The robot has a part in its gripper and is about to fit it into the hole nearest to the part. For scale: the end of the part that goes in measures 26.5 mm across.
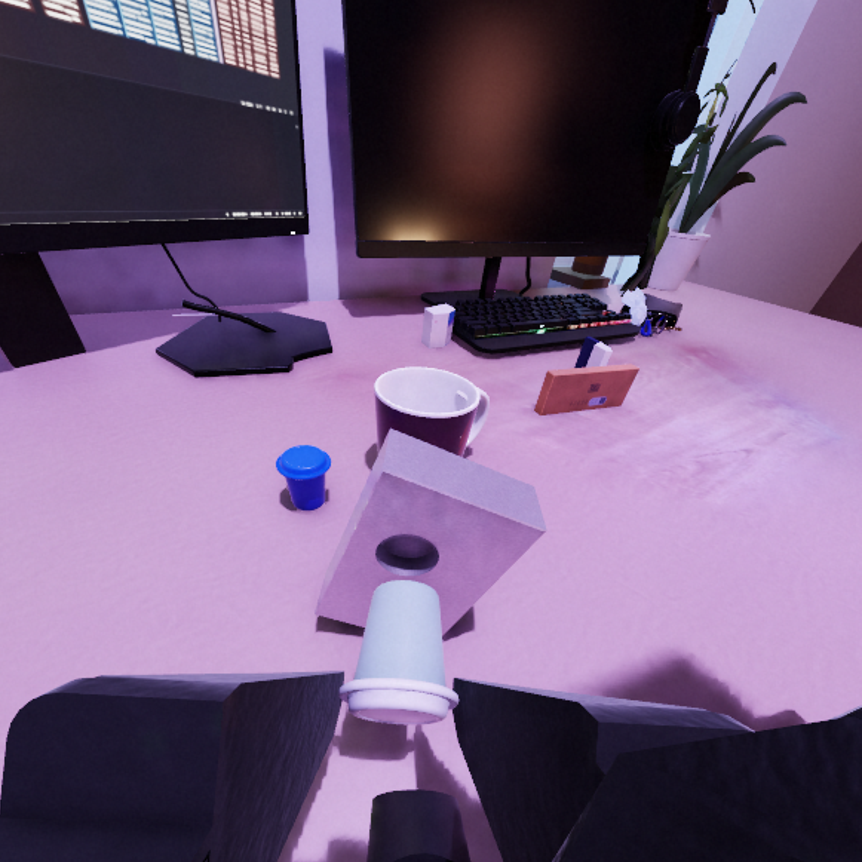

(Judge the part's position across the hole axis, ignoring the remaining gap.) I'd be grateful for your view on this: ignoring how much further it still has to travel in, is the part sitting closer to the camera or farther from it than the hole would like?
closer
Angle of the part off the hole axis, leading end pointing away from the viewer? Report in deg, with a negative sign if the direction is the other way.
-9.9
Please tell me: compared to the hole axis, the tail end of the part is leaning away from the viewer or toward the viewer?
away
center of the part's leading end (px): [406, 593]
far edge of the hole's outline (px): [405, 575]
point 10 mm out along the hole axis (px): [405, 574]
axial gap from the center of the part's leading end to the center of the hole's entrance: 22.2 mm
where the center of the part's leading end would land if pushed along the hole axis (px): [409, 549]
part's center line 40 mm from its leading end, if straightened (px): [397, 704]
